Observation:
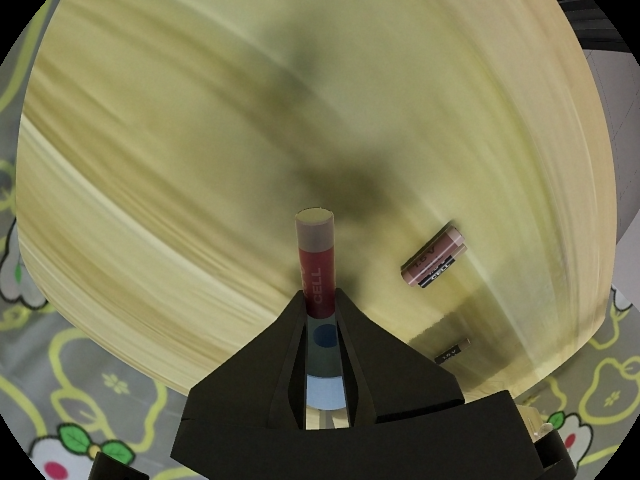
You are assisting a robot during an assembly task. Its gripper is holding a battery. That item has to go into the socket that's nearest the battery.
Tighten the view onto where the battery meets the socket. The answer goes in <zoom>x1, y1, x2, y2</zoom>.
<zoom>220, 200, 400, 380</zoom>
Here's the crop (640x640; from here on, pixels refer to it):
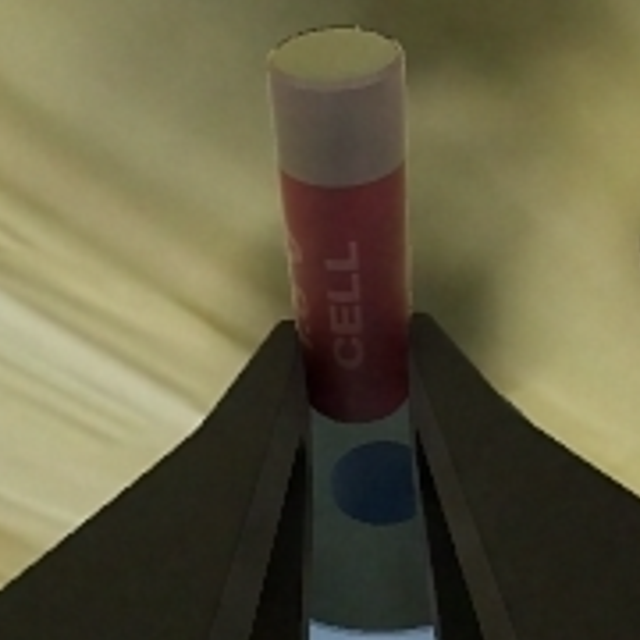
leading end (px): (358, 392)
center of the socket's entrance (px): (383, 481)
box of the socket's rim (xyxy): [329, 441, 437, 525]
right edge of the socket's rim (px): (437, 478)
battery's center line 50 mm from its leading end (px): (335, 56)
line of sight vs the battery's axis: 43°
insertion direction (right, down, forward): [0.04, 0.86, 0.51]
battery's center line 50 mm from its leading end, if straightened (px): (337, 54)
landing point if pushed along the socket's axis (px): (364, 497)
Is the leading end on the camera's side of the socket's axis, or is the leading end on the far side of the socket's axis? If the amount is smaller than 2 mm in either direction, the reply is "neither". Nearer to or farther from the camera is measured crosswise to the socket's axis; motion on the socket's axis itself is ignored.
camera's side
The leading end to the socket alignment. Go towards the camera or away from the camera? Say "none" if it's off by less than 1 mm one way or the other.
away
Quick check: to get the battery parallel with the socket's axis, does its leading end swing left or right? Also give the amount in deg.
0°
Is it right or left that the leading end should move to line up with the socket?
right
